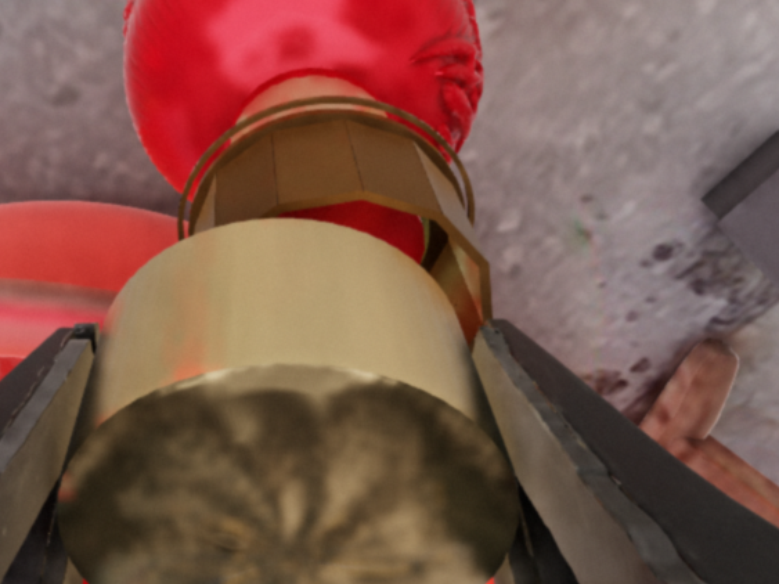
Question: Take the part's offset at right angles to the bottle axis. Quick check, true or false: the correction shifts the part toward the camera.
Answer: True
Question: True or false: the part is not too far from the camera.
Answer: False
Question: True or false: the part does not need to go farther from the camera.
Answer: True
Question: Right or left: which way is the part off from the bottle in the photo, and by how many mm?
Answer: Left, 9.1 mm
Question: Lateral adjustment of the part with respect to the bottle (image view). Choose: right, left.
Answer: Right
